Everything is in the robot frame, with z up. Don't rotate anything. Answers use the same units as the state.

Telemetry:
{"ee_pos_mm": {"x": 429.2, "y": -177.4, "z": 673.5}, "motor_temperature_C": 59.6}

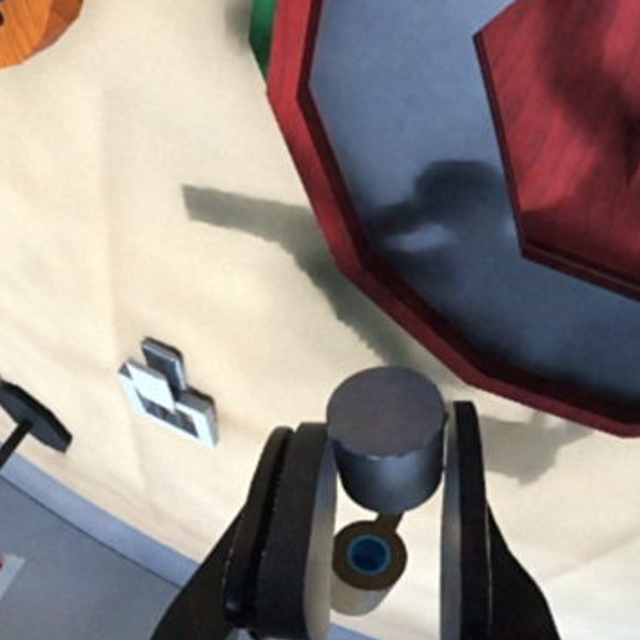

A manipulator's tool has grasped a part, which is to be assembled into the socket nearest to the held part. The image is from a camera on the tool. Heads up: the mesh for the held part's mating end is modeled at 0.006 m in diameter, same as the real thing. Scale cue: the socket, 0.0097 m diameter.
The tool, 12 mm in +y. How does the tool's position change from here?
{"x": 0.0, "y": 12.0, "z": 0.0}
